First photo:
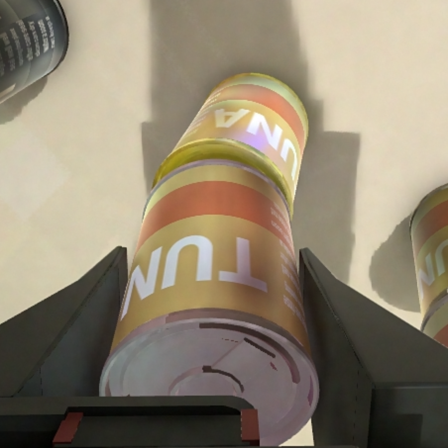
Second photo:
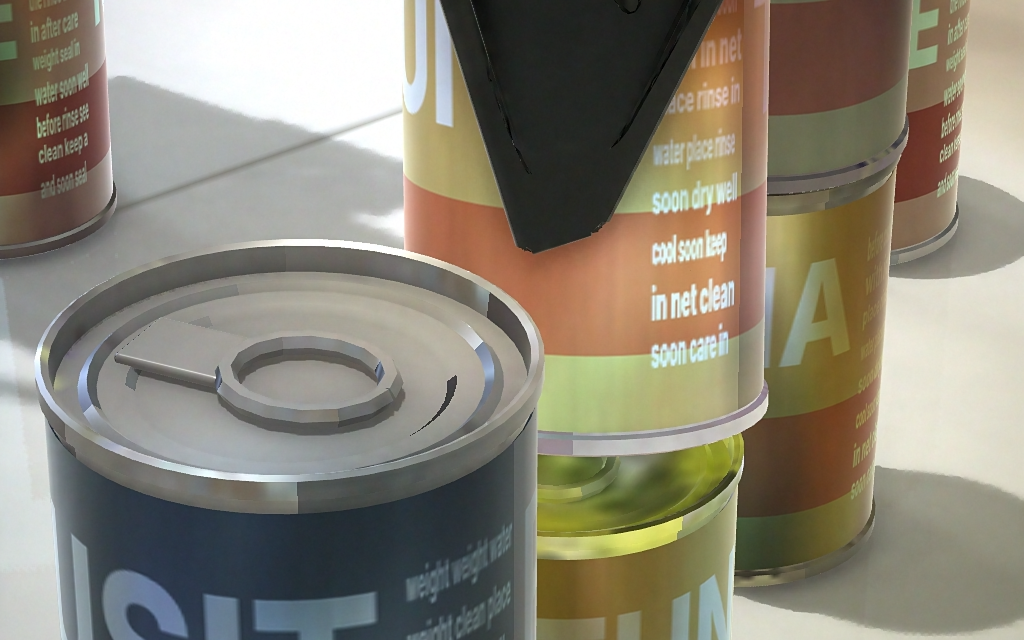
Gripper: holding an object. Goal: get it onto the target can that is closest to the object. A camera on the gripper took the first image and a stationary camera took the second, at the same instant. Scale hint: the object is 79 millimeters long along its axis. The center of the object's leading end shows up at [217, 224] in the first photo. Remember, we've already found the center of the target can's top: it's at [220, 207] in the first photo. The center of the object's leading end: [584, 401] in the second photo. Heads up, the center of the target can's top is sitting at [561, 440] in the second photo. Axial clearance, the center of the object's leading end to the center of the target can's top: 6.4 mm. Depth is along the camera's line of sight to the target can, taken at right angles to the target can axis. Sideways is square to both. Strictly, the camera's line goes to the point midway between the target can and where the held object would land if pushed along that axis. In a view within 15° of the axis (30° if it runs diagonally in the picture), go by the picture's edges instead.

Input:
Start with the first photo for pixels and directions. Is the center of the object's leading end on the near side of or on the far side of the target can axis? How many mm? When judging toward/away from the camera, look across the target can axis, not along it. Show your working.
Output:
The first photo: leading end at [217, 224], target can at [220, 207]
The second photo: leading end at [584, 401], target can at [561, 440]
Let g be the gap along the axis, d the offset away from the first photo's camera, and s the offset to the right in the first photo
s ≈ 1.2 mm
In the first photo it looks 6.0 mm out along the axis: 0.55 g + 0.84 d = 6.0
In the second photo it looks 5.8 mm out along the axis: 0.87 g - 0.12 d + 0.48 s = 5.8
Solving: g = 6.4 mm, d = 2.9 mm
So: far side, 2.9 mm

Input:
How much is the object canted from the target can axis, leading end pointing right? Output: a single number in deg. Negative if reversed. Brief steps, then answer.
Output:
Leading end at [217, 224]
50 mm back along its center line: [213, 319]
If it were straight, that would be at [178, 315]
The difference has a component of 34.4 px right
At about 3.45 px/mm, that's 34.4 / 3.45 = 10.0 mm
Its tail end leans asin(10.0 / 50) = 12° that way, so its leading end points left
So: -12

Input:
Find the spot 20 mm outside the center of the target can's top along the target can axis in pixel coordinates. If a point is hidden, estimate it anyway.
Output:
[207, 237]

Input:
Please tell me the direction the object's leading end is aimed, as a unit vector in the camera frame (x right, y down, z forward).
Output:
[-0.03, -0.57, 0.82]

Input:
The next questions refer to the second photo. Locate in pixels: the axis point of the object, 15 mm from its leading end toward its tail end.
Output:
[586, 302]

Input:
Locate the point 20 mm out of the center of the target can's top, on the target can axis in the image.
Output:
[564, 319]

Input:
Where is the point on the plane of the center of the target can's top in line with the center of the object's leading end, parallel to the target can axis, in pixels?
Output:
[583, 439]

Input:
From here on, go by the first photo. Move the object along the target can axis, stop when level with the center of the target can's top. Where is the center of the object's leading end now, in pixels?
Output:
[221, 215]

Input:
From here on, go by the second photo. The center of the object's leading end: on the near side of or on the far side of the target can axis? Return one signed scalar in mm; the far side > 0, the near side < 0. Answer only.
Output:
0.5

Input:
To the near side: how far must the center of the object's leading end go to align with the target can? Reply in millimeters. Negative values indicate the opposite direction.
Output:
0.5
